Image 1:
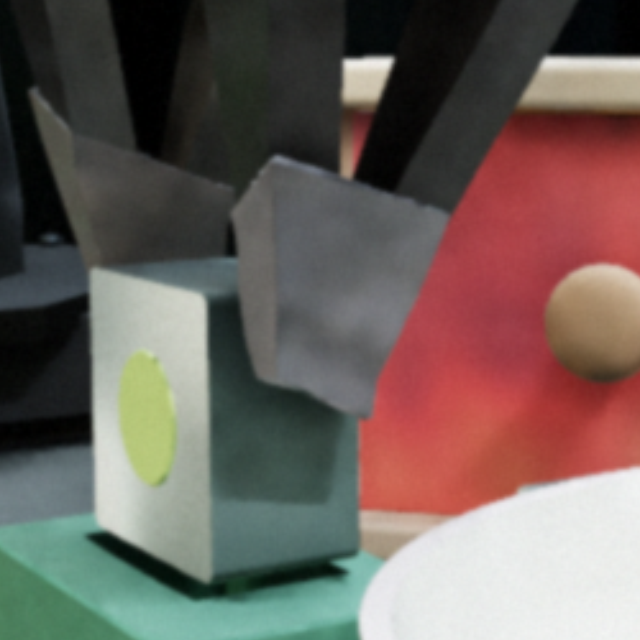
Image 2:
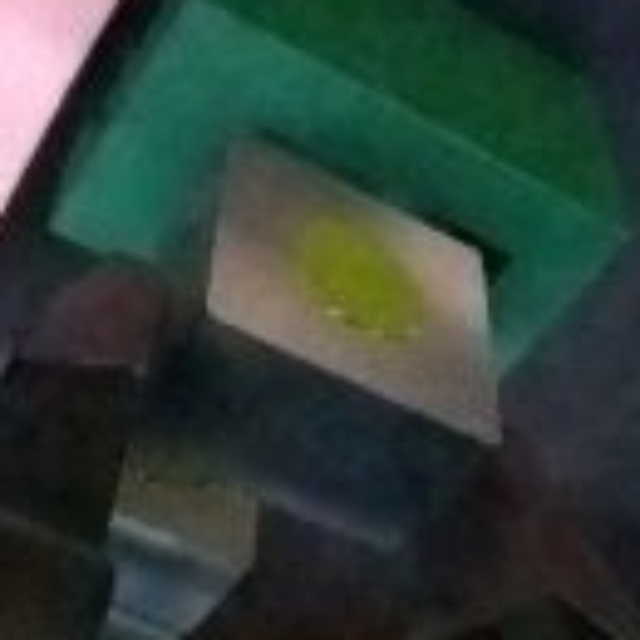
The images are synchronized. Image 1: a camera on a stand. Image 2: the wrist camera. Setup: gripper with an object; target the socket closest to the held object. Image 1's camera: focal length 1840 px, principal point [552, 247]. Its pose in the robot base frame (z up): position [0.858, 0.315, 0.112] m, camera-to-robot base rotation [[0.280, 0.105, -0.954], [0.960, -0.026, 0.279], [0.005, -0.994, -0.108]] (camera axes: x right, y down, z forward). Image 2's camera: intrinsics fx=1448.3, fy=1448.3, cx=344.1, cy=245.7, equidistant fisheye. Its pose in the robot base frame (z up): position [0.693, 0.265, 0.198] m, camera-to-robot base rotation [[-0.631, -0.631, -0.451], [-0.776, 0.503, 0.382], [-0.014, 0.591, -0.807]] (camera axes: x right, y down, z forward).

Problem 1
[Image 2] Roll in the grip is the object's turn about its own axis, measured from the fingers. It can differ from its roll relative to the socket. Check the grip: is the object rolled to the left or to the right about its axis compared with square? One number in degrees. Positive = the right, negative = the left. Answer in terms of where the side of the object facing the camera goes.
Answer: -2
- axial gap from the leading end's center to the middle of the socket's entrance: 2.7 mm
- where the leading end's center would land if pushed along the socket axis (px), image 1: [223, 561]

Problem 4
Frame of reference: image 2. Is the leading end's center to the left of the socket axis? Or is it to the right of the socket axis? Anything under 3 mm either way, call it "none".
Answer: left
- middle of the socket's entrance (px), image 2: [347, 252]
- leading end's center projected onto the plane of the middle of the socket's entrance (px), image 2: [318, 236]
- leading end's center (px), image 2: [317, 248]

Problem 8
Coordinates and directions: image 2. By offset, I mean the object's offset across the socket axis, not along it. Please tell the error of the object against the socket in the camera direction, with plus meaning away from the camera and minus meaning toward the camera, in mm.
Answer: -2.6 mm

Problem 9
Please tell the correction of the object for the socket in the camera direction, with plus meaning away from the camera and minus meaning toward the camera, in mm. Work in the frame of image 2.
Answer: +2.6 mm
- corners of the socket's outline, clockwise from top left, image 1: [78, 535], [227, 512], [353, 572], [192, 601]
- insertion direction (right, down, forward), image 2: [0.01, -0.59, 0.81]

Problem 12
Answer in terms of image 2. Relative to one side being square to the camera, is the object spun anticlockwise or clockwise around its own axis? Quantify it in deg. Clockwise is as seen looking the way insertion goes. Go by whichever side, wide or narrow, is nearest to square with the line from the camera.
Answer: 29° clockwise
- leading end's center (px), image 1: [223, 541]
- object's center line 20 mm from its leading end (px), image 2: [313, 346]
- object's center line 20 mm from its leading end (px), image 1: [221, 398]
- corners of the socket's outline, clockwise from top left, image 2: [264, 123], [515, 256], [419, 367], [178, 249]
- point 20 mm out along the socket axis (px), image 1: [209, 412]
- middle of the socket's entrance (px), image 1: [211, 553]
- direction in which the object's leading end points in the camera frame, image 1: [0.00, 0.99, 0.11]

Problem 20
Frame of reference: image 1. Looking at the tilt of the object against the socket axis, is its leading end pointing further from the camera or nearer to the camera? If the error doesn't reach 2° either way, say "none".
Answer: none

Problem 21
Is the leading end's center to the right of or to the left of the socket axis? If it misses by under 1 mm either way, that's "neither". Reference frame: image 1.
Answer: right

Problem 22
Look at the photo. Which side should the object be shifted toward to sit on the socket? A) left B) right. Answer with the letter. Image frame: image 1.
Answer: A
